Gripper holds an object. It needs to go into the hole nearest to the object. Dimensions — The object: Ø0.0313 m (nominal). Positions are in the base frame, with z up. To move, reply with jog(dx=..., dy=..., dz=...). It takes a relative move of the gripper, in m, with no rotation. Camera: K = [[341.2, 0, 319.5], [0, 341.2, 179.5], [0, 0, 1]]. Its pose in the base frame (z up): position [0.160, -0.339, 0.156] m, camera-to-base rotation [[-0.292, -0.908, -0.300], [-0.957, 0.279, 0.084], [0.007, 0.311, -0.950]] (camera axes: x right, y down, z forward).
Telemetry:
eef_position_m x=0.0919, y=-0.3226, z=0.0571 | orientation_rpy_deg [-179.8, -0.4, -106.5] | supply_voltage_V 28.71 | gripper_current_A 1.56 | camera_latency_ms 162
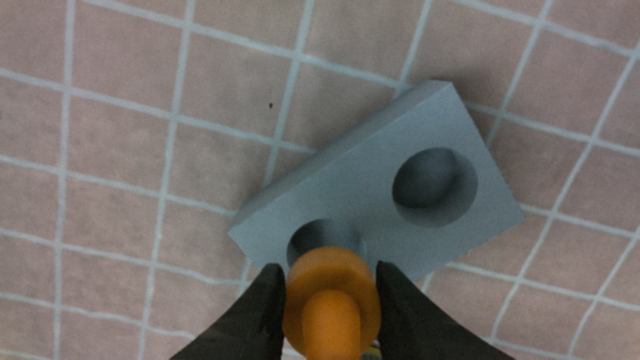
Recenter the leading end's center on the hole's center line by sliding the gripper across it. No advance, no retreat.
jog(dx=0.0007, dy=0.0003, dz=0.0000)

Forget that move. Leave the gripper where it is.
jog(dx=0.0000, dy=0.0000, dz=0.0000)
